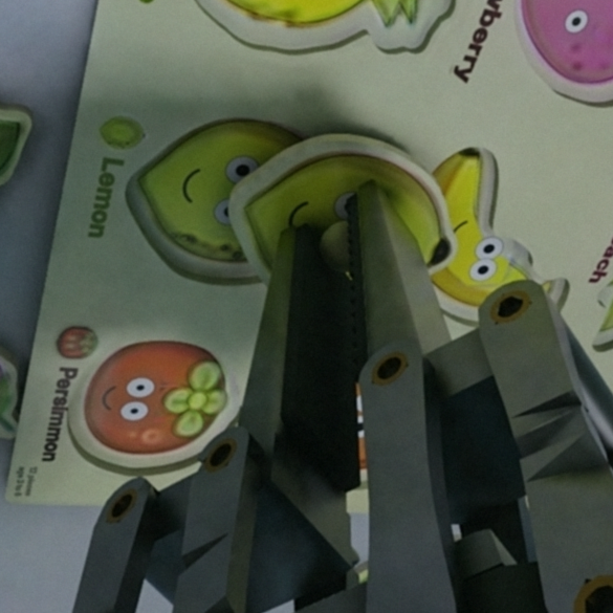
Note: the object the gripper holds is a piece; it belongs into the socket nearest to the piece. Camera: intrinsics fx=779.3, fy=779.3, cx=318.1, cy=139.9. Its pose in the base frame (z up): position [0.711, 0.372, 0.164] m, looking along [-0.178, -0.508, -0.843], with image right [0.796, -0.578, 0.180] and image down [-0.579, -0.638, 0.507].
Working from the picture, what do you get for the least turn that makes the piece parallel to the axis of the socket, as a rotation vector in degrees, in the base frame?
[7, 5, 0]
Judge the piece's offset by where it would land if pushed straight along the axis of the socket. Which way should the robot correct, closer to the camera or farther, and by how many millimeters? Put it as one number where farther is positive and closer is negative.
-5.4 mm
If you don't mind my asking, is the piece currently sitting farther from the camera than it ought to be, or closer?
farther
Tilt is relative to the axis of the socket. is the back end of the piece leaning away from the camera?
no
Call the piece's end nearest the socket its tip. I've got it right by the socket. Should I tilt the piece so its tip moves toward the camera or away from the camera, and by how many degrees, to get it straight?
Tip toward the camera, 4°
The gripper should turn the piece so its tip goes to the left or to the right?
So the tip goes to the left.
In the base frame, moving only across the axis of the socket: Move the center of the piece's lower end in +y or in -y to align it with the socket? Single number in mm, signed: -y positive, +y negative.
-14.5
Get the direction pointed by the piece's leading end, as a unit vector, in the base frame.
[0.08, -0.12, -0.99]
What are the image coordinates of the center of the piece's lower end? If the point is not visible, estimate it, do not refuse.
[344, 223]
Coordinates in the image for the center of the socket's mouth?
[245, 207]
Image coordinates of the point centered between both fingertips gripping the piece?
[349, 245]
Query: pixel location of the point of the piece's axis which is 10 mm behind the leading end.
[347, 248]
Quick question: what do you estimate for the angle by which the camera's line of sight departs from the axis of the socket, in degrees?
36°
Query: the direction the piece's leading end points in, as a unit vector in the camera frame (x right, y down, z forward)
[-0.04, -0.47, 0.88]
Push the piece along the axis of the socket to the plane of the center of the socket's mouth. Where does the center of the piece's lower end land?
[336, 201]
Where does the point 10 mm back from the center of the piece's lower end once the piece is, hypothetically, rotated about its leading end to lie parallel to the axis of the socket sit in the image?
[353, 249]
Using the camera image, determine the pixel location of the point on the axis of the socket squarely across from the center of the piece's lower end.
[249, 230]
